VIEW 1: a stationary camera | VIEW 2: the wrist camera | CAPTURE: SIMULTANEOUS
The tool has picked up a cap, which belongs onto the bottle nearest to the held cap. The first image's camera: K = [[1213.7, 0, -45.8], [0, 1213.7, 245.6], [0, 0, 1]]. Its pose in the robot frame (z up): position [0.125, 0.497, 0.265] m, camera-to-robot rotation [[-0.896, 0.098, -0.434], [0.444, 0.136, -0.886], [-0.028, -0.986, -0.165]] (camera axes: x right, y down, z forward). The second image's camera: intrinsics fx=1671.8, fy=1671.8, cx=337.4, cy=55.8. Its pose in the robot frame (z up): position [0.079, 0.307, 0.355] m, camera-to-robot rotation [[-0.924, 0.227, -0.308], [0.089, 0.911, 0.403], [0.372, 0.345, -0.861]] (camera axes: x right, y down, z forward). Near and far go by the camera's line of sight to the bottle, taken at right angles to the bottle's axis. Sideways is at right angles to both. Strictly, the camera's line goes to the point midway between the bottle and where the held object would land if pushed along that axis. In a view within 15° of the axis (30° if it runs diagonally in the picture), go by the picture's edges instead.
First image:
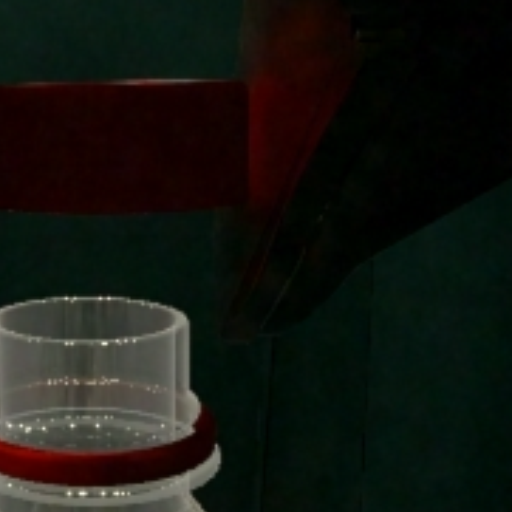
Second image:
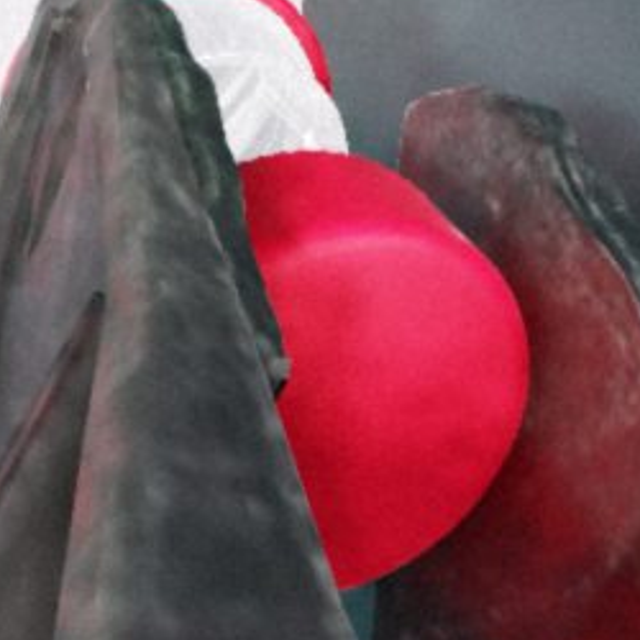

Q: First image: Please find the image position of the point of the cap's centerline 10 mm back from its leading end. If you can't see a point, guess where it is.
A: (109, 111)
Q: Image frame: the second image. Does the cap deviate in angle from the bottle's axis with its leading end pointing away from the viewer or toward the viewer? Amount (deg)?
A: 1° away
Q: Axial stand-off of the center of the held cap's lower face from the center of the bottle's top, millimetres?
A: 15 mm
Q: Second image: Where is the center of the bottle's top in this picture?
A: (215, 184)
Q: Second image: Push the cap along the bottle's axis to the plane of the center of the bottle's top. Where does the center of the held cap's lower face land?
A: (219, 248)
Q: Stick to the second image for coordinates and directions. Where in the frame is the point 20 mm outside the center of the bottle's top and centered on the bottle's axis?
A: (298, 294)
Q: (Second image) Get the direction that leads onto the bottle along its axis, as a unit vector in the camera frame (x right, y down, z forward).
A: [-0.37, -0.35, 0.86]
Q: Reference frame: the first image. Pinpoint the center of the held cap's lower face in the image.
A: (109, 198)
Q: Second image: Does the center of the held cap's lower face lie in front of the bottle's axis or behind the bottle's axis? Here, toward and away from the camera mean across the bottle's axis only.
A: behind
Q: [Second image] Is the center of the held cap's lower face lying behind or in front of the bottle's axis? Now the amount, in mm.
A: 5 mm behind
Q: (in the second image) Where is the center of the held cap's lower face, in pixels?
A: (280, 334)
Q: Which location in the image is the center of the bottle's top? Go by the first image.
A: (85, 317)
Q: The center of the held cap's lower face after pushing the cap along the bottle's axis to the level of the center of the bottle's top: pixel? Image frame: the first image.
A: (110, 327)
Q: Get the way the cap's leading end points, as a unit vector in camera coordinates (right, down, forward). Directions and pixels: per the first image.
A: [0.03, 0.99, 0.14]
